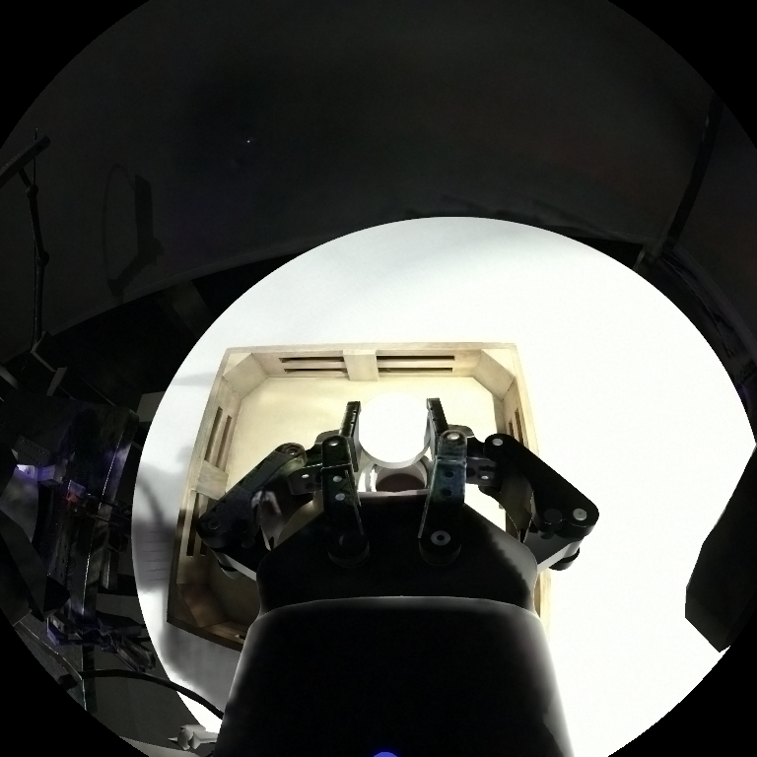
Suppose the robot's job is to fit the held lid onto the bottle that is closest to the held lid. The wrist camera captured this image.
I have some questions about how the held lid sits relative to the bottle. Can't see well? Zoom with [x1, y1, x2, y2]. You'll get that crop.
[320, 340, 540, 560]
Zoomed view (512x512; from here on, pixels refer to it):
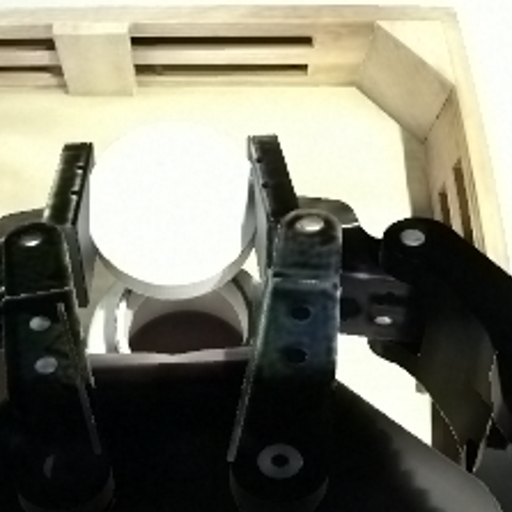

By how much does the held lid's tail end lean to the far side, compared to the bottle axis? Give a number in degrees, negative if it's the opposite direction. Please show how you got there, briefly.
Lower end at x=173, y=217
10 mm back along its center line: x=172, y=201
If it were straight, that would be at x=172, y=200
The difference has a component of 0.8 px to the near side
At about 4.11 px/mm, that's 0.8 / 4.11 = 0.2 mm
Its tail end leans asin(0.2 / 10) = 1° that way, so its lower end points to the far side
Answer: -1

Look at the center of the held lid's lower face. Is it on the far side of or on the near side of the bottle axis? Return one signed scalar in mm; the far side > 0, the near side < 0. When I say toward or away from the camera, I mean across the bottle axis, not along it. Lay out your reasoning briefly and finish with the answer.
Lower end at x=173, y=217, bottle at x=185, y=321
Gap along the axis ≈ 19.1 mm
Pushed straight on, it lands at x=176, y=244
Its miss has a component of 77.4 px to the far side
Scale that way ≈ 3.73 px/mm
Offset = 77.4 / 3.73 = 20.8 mm
Answer: 20.8

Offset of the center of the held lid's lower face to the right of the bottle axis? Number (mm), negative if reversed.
-0.7

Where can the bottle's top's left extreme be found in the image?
x=115, y=327

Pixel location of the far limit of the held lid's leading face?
x=167, y=141

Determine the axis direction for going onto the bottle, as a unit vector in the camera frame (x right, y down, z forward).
[0.08, 0.54, 0.84]

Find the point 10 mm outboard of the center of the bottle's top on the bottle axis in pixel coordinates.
x=184, y=311

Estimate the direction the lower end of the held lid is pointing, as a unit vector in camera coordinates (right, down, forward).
[0.08, 0.52, 0.85]
